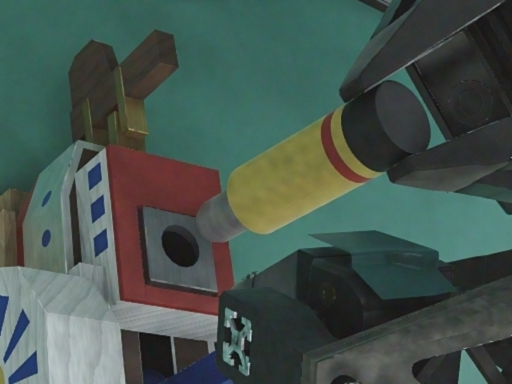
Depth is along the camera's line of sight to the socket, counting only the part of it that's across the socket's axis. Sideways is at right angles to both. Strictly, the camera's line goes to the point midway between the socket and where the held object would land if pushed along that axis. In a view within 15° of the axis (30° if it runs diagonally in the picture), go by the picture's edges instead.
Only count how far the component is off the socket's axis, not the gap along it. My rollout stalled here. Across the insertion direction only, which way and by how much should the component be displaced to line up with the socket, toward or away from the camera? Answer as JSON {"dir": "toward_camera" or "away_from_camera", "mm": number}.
{"dir": "toward_camera", "mm": 3}
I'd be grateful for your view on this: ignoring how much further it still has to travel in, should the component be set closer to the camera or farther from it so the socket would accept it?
closer
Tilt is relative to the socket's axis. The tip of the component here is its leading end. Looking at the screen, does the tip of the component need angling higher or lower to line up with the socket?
Lower
